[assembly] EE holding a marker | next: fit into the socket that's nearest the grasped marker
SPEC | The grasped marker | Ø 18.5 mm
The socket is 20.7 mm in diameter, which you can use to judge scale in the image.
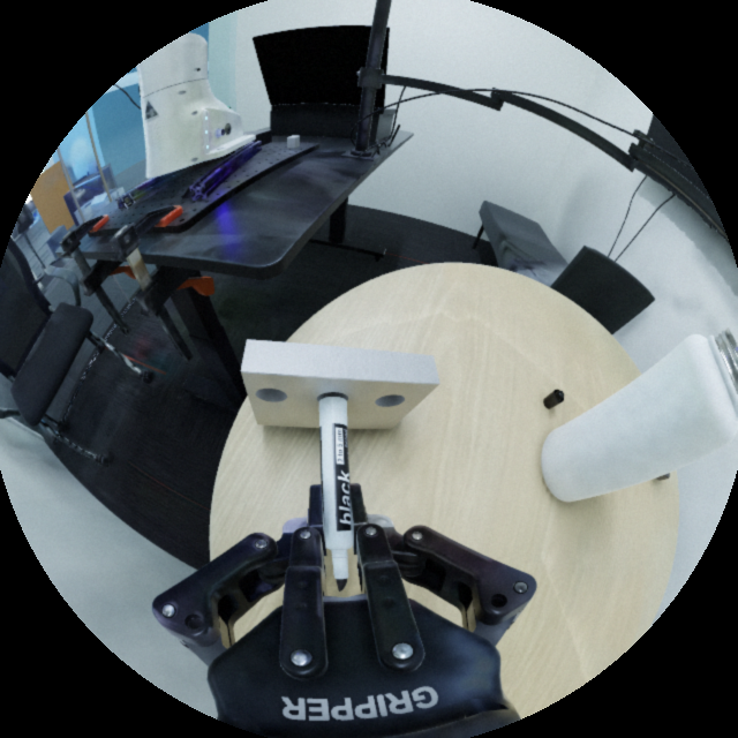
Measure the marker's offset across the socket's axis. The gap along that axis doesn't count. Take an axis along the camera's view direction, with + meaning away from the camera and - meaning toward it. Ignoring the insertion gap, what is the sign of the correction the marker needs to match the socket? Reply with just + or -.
-
